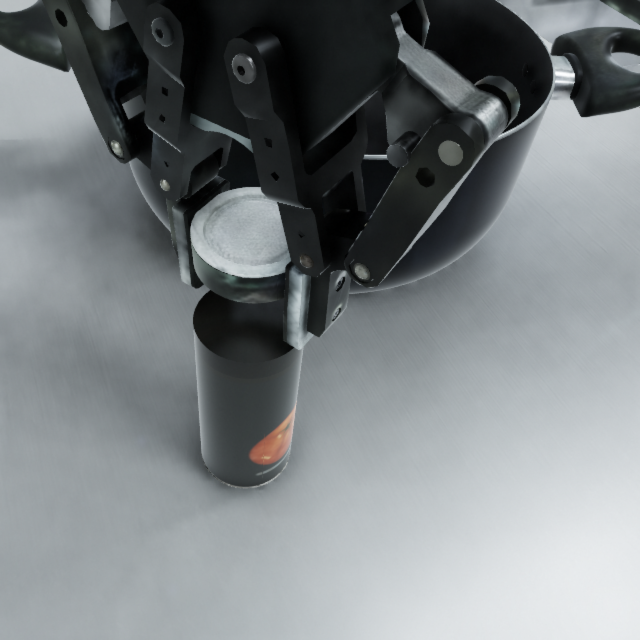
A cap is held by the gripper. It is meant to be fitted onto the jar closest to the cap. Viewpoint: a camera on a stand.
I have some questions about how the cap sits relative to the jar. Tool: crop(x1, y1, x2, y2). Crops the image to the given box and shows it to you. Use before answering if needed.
crop(120, 180, 380, 440)
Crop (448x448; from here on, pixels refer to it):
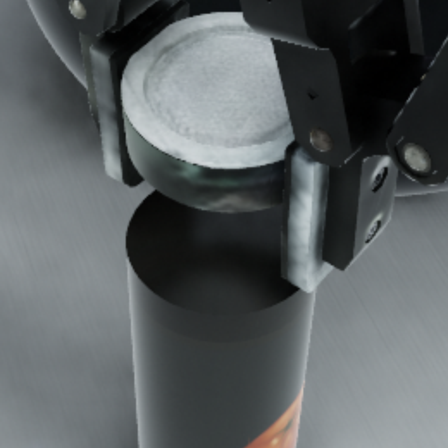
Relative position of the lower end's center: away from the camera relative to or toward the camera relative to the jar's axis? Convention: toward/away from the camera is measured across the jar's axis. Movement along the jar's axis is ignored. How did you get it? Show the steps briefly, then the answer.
Lower end at (232, 132), jar at (224, 238)
Gap along the axis ≈ 25.8 mm
Pushed straight on, it lands at (229, 223)
Its miss has a component of 15.4 px away from the camera
Scale that way ≈ 3.54 px/mm
Offset = 15.4 / 3.54 = 4.4 mm
So: Away
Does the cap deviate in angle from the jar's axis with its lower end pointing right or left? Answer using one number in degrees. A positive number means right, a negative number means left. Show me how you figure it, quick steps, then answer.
Lower end at (232, 132)
10 mm back along its center line: (232, 94)
If it were straight, that would be at (234, 92)
The difference has a component of 2.0 px left
At about 5.4 px/mm, that's 2.0 / 5.4 = 0.4 mm
Its top leans asin(0.4 / 10) = 2° that way, so its lower end points right
So: 2
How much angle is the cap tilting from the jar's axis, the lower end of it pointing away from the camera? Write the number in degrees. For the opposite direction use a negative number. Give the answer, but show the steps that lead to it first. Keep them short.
Lower end at (232, 132)
10 mm back along its center line: (232, 94)
If it were straight, that would be at (234, 92)
The difference has a component of 2.1 px toward the camera
At about 3.53 px/mm, that's 2.1 / 3.53 = 0.6 mm
Its top leans asin(0.6 / 10) = 3° that way, so its lower end points away from the camera
So: 3
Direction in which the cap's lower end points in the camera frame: [-0.06, 0.62, 0.78]
